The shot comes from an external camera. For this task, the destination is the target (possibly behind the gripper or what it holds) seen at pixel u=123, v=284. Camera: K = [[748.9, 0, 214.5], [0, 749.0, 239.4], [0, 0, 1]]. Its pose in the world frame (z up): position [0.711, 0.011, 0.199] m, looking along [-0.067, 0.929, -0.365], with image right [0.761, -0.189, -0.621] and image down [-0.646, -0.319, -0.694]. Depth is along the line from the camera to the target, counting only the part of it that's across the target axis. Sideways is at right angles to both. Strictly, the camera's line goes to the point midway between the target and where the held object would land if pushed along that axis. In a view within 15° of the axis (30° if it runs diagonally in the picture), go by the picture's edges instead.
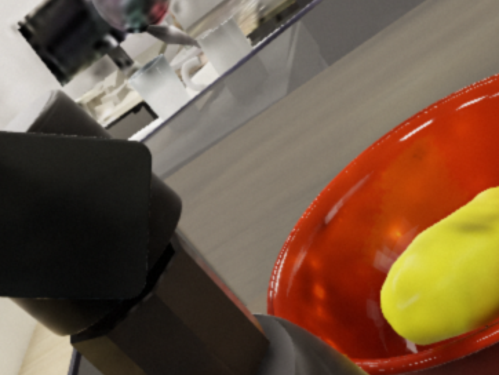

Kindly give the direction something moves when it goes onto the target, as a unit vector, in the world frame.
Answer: [0.00, 0.00, -1.00]
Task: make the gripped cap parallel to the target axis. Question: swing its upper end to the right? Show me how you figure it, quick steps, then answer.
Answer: Lower end at (116, 262)
10 mm back along its center line: (71, 223)
If it were straight, that would be at (74, 220)
The difference has a component of 4.6 px to the left
At about 6.27 px/mm, that's 4.6 / 6.27 = 0.7 mm
Its upper end leans asin(0.7 / 10) = 4° that way, so its lower end points to the right
So: Yes
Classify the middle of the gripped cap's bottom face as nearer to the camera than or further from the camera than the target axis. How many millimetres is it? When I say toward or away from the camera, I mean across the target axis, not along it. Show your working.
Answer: Lower end at (116, 262), target at (123, 284)
Gap along the axis ≈ 2.6 mm
Pushed straight on, it lands at (126, 273)
Its miss has a component of 5.3 px further from the camera
Scale that way ≈ 1.97 px/mm
Offset = 5.3 / 1.97 = 2.7 mm
So: 2.7 mm further
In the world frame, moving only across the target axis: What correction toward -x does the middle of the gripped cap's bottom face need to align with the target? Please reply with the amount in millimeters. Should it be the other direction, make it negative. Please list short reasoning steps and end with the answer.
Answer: Move to the right ≈ -1.6 mm, along [0.98, 0.20, 0.00]
Move further from the camera ≈ -2.7 mm, along [-0.20, 0.98, 0.00]
x: -1.6 × 0.98 + -2.7 × -0.2 = -1.0 mm
So: 1.0
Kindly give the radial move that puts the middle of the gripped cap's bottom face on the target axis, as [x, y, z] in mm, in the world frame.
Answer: [-1.0, -3.0, 0.0]
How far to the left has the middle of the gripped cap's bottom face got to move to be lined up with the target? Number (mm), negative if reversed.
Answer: 1.6
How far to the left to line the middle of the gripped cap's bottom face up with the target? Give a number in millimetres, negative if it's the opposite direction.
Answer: 1.6
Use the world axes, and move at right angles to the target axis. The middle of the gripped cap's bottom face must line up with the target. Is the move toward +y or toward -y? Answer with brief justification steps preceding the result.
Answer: Move to the right ≈ -1.6 mm, along [0.98, 0.20, 0.00]
Move further from the camera ≈ -2.7 mm, along [-0.20, 0.98, 0.00]
y: -1.6 × 0.2 + -2.7 × 0.98 = -3.0 mm
So: -y
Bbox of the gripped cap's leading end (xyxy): [52, 193, 183, 338]
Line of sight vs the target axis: 71°
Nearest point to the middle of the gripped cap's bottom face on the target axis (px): (112, 273)
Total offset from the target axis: 3.1 mm
